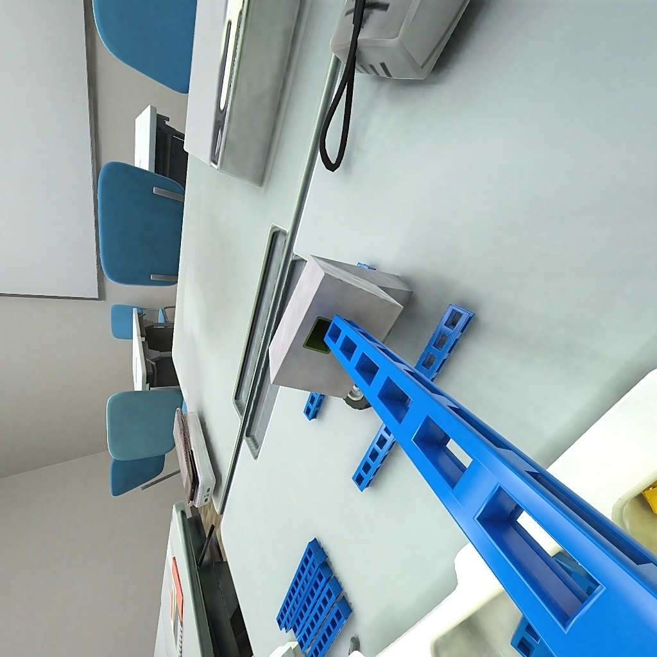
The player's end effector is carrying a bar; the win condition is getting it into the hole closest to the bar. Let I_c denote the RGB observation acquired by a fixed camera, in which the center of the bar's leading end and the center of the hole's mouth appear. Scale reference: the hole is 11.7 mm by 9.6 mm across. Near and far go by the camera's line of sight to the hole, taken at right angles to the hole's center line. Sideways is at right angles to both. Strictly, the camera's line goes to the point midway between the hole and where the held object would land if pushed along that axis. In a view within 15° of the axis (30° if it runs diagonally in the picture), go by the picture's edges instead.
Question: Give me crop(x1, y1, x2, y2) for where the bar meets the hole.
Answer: crop(260, 290, 410, 440)
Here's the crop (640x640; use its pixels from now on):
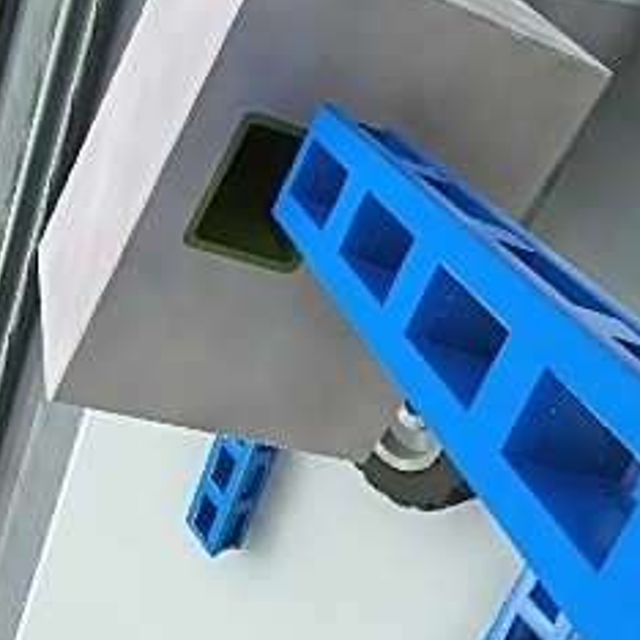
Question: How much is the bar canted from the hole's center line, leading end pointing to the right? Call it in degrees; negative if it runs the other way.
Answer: -6
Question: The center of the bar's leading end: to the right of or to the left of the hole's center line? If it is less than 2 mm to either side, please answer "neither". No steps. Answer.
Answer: right
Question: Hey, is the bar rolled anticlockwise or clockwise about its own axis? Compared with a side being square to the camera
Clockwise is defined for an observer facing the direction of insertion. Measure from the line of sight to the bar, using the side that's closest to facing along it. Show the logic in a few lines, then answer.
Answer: Across its leading end, its midline runs from (311, 227) to (362, 117)
Square to the camera, that would run from (292, 216) to (380, 129)
So it's rolled about 23° anticlockwise
Answer: anticlockwise
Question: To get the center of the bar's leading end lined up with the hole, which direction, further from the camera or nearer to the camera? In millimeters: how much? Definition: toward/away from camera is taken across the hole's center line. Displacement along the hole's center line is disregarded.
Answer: further, 2.4 mm
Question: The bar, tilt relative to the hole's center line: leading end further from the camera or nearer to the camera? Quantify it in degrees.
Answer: further, 8 deg
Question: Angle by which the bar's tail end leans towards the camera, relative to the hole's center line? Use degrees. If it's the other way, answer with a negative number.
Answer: 8
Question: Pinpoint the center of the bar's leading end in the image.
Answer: (336, 172)
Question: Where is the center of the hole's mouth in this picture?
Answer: (271, 196)
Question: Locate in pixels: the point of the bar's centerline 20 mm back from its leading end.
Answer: (440, 279)
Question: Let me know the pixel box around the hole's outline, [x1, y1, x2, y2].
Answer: [192, 121, 351, 265]
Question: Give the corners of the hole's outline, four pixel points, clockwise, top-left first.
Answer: (251, 121), (351, 156), (290, 265), (192, 237)
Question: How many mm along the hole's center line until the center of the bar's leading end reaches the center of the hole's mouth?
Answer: 4.8 mm
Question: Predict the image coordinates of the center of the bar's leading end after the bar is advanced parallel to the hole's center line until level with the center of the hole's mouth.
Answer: (320, 145)
